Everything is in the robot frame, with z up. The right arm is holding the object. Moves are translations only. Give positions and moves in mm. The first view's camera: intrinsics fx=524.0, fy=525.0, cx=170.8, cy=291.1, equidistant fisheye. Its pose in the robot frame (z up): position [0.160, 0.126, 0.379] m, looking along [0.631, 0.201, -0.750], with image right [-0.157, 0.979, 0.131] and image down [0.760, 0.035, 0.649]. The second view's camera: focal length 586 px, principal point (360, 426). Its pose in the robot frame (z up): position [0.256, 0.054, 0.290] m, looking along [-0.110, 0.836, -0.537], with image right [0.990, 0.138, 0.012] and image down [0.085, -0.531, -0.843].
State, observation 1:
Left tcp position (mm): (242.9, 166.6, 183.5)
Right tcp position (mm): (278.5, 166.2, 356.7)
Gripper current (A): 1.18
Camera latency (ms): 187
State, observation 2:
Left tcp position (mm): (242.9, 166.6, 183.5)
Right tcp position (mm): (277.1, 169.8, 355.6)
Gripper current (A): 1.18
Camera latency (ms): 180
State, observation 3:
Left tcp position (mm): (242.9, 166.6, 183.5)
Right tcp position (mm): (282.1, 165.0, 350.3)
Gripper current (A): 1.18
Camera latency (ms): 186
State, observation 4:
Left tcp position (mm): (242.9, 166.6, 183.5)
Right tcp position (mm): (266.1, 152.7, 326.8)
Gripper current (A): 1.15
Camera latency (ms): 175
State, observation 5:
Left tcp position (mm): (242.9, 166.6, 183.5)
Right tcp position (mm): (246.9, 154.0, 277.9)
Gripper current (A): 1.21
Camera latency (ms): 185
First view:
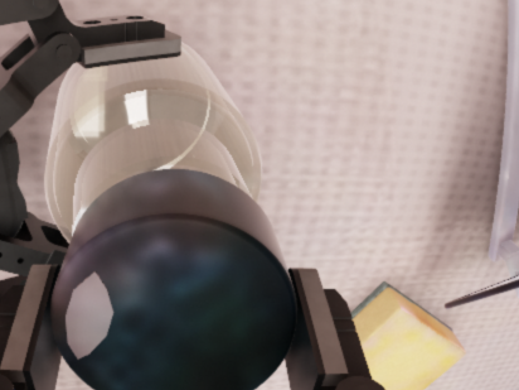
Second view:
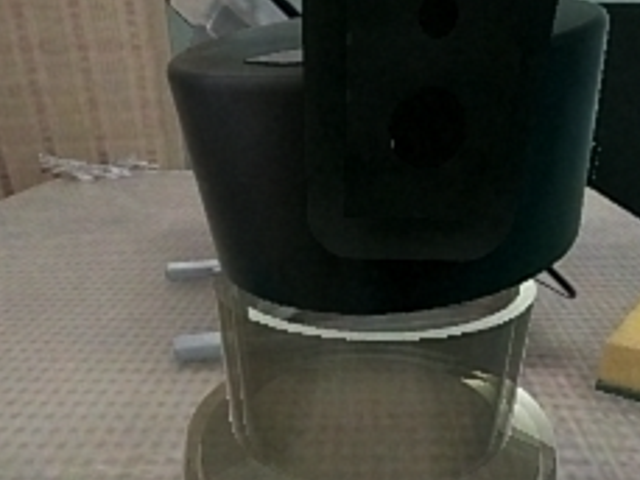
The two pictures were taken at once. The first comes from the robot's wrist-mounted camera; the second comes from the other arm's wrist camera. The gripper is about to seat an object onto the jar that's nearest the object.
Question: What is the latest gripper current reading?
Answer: 1.21 A

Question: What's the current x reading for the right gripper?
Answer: 246.9 mm
